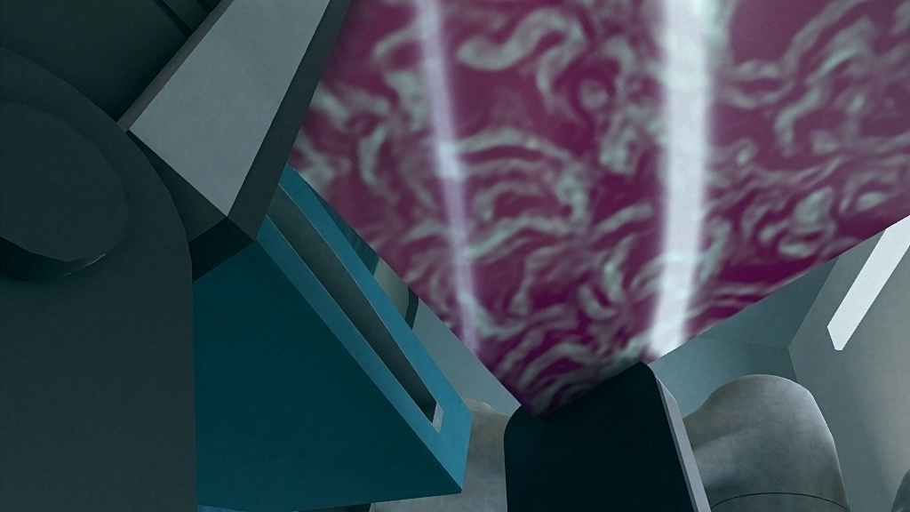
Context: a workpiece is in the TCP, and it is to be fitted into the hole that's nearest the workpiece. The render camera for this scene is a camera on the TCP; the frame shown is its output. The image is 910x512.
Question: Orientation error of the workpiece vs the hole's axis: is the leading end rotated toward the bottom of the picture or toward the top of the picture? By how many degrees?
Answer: 18° down
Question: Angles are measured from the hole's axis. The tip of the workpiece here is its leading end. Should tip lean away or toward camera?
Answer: away
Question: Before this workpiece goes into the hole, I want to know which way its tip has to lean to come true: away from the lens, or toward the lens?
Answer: Away from the lens
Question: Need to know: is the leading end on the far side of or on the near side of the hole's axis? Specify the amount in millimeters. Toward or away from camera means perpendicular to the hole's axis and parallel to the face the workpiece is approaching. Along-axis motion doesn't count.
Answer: 7 mm to the near side
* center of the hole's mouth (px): (329, 270)
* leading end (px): (409, 288)
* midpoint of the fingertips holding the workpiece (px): (446, 265)
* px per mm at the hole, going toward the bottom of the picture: 7.7
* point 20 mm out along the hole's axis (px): (468, 232)
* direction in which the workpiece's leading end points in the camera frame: [-0.81, 0.53, 0.25]
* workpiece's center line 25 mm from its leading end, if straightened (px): (631, 233)
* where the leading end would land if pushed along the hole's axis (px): (306, 313)
